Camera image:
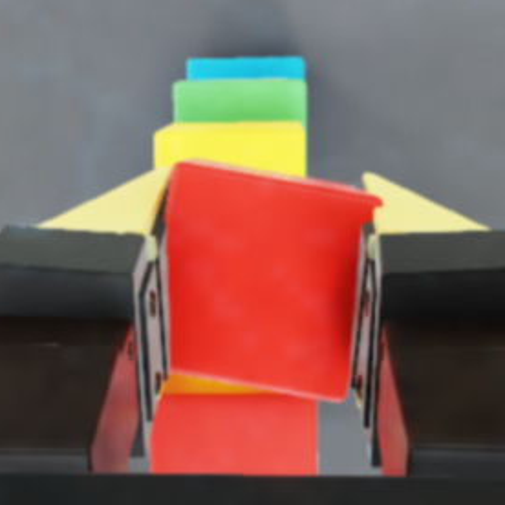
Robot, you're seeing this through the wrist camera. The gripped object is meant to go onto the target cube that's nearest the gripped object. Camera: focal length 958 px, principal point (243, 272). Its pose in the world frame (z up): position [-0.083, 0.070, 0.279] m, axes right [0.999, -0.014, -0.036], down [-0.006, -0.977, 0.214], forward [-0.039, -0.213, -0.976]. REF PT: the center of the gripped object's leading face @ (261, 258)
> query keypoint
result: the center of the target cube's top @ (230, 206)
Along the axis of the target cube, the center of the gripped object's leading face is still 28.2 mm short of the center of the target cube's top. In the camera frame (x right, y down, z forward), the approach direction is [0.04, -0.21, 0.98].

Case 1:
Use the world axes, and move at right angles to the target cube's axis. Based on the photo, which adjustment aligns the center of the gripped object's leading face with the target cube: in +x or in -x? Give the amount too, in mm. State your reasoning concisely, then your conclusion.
Move right ≈ -6.6 mm, along [1.00, -0.01, 0.00]
Move down in the image ≈ -4.7 mm, along [-0.01, -1.00, 0.00]
x: -6.6 × 1.0 + -4.7 × -0.01 = -6.6 mm
Answer: -x, 6.6 mm
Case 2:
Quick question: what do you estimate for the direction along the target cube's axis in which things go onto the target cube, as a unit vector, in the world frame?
[0.00, 0.00, -1.00]
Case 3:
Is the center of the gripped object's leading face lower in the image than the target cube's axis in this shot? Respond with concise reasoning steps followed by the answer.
Leading end at (261, 258), target cube at (230, 206)
Gap along the axis ≈ 28.2 mm
Pushed straight on, it lands at (263, 230)
Its miss has a component of 23.3 px down in the image
Scale that way ≈ 4.96 px/mm
Offset = 23.3 / 4.96 = 4.7 mm
Answer: yes
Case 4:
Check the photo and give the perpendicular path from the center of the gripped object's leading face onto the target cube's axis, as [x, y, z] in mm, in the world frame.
[-6.6, 4.8, 0.0]
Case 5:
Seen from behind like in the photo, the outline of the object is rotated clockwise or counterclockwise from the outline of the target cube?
clockwise
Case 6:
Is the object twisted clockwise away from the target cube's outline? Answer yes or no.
Yes
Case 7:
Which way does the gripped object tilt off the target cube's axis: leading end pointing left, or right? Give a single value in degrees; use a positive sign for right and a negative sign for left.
-1
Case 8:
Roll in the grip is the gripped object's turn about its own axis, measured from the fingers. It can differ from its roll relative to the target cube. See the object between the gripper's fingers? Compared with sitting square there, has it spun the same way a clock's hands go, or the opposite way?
It has spun the same way as a clock's hands, by 10°.
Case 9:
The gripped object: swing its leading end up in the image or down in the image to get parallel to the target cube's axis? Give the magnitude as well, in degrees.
up, 4 deg
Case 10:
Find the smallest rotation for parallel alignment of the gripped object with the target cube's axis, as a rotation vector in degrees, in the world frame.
[4, -1, 0]
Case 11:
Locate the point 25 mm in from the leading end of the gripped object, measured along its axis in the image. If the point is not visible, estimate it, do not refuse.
(260, 280)
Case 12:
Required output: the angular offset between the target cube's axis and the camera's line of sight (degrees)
9 deg
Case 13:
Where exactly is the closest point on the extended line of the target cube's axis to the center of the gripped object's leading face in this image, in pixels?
(222, 231)
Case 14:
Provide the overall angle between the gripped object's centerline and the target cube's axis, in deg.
4 deg
